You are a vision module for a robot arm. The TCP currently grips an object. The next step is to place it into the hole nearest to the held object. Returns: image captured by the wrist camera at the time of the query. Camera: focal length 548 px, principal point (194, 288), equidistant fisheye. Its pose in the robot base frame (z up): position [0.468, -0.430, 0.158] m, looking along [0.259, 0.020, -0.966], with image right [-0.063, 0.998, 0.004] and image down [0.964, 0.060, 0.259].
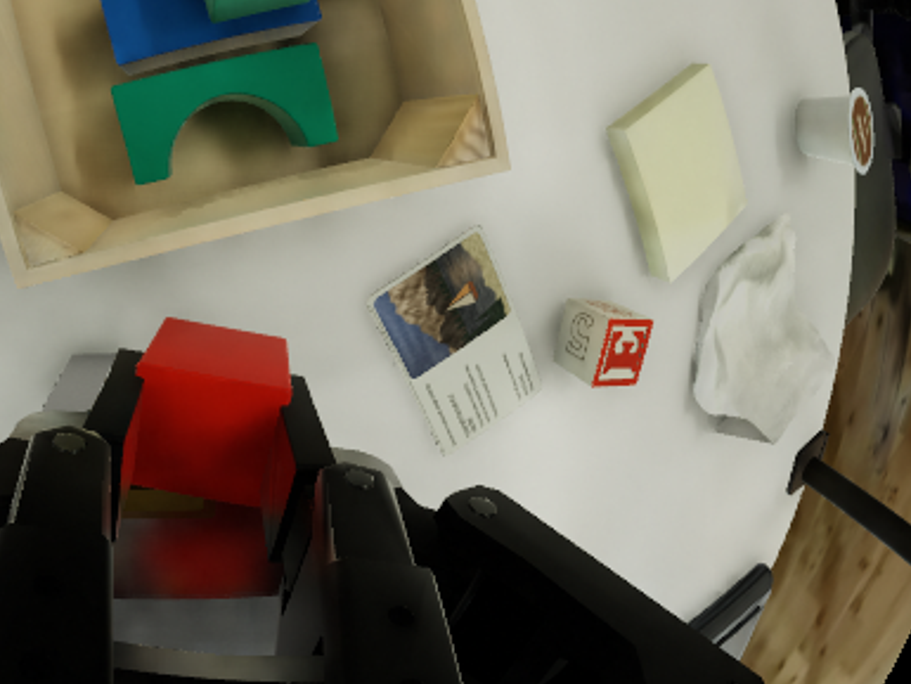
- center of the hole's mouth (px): (139, 471)
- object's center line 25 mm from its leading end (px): (219, 362)
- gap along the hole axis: 5 mm
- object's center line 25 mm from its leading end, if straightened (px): (198, 361)
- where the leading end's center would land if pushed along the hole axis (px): (201, 479)
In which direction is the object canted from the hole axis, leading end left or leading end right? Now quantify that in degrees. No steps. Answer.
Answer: left, 10 deg
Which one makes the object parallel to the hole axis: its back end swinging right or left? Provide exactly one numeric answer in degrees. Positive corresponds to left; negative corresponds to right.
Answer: 10
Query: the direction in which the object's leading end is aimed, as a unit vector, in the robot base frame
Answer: [1.00, -0.09, 0.00]
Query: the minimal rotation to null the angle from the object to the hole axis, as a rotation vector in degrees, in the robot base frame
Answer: [0, 0, 10]
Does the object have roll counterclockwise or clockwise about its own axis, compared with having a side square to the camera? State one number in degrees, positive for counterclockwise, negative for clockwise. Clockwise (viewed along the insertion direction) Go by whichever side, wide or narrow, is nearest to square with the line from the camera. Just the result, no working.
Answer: -1
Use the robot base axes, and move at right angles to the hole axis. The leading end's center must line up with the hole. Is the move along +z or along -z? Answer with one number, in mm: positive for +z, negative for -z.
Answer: -4
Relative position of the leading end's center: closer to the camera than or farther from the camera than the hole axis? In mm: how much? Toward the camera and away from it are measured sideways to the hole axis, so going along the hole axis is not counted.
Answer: closer, 5 mm
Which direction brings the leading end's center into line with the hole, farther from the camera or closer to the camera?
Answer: farther
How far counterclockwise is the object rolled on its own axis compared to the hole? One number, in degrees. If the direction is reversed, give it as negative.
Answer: -7
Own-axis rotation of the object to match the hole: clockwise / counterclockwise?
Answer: counterclockwise
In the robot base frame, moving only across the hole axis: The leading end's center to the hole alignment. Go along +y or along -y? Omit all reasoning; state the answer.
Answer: -y
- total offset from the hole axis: 15 mm
